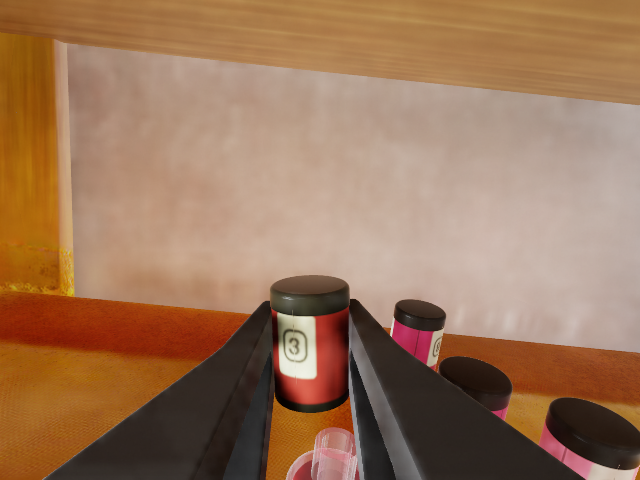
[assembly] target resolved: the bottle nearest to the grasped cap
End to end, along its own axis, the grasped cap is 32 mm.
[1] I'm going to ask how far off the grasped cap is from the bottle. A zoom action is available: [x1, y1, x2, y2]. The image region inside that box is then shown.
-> [200, 230, 440, 470]
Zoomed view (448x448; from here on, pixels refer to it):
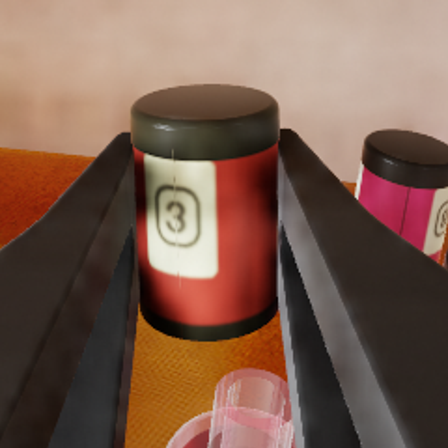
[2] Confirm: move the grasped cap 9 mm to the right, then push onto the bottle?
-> Not yet. Tilt the grasped cap's top 8.2 deg to the right and 3.5 deg toward the viewer, pivoting on its lower end. Then make that move, and slide it straight on.
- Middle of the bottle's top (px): (256, 397)
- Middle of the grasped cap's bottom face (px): (209, 300)
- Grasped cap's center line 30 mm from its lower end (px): (204, 112)
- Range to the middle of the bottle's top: 13.1 cm
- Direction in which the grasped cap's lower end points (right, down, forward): [0.02, 0.99, 0.16]
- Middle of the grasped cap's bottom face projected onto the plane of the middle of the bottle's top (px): (199, 385)
